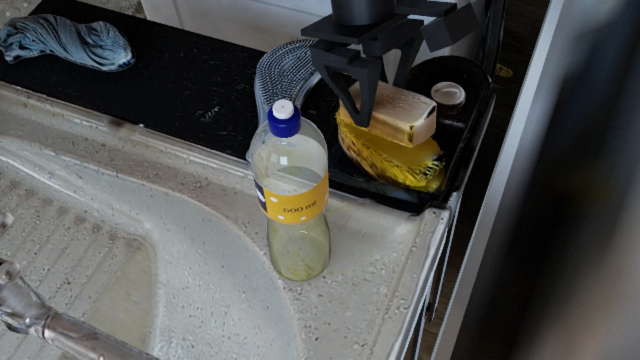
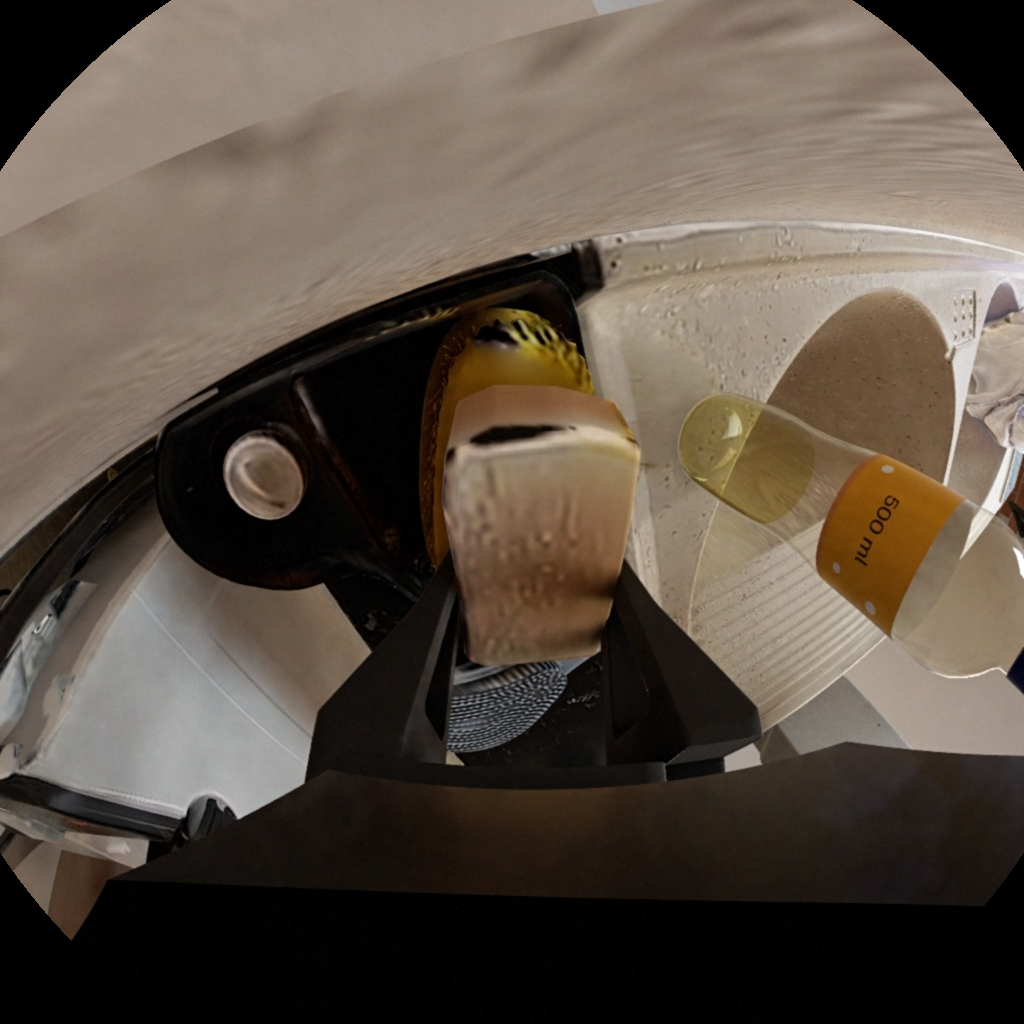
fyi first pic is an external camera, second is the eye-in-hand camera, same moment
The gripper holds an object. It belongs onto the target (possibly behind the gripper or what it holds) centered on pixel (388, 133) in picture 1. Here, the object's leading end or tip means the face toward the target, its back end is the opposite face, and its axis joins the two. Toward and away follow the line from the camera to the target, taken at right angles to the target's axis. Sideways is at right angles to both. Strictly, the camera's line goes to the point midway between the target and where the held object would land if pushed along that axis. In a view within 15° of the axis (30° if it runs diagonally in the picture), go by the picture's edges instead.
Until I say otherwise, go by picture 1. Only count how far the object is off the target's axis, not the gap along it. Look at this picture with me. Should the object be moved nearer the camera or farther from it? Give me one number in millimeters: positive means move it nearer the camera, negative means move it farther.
-1.3 mm
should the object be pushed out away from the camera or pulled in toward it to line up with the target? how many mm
pushed out away from the camera, 1.3 mm
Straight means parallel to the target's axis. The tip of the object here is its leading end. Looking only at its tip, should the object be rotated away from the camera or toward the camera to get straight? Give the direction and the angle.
Away from the camera, 18.3°
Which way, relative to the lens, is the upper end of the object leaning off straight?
Away from the lens
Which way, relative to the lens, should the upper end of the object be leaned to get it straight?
Toward the lens
